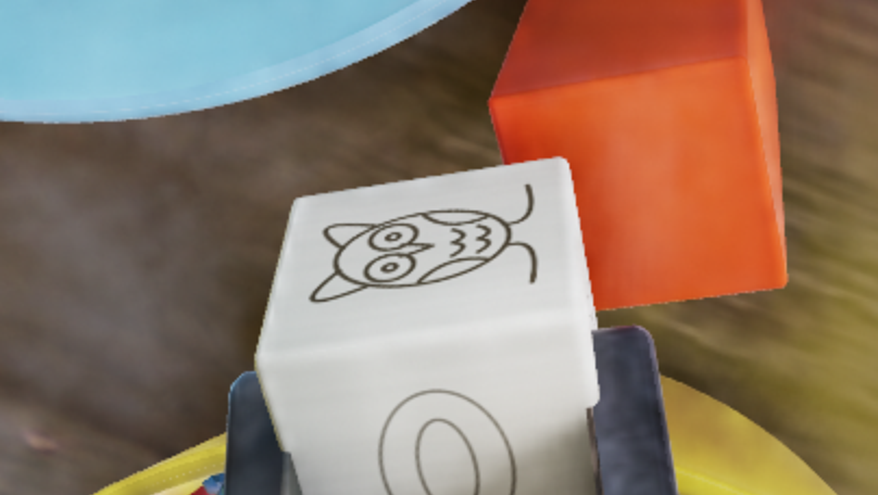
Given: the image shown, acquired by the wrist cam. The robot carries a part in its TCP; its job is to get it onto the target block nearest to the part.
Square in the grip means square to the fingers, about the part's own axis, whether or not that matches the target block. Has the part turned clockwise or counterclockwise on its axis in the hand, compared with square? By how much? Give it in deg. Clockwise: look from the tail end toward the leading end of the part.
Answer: 2 degrees counterclockwise
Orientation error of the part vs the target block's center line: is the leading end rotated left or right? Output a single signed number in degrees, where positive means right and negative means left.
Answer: -9
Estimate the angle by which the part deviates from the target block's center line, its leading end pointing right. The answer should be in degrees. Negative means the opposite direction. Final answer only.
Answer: -9
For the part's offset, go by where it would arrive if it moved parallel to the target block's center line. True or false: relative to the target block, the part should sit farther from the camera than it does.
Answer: False
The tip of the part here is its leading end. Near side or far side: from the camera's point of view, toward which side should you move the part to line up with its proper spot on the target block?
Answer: Near side
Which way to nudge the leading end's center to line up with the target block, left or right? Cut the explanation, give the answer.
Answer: right
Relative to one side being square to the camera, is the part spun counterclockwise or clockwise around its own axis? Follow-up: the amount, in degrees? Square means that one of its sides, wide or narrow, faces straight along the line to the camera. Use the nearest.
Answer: 13 degrees counterclockwise
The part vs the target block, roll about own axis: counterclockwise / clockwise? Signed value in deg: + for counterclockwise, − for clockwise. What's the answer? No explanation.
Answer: -4
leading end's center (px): (454, 290)
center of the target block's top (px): (638, 197)
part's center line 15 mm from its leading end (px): (451, 372)
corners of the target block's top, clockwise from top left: (483, 99), (747, 56), (789, 292), (541, 322)
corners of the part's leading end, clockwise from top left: (291, 195), (567, 151), (606, 379), (352, 415)
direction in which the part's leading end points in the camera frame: [0.00, -0.46, 0.89]
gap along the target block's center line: 8.4 mm
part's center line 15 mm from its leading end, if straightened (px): (428, 367)
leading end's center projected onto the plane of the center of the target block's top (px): (467, 252)
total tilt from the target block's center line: 9 degrees
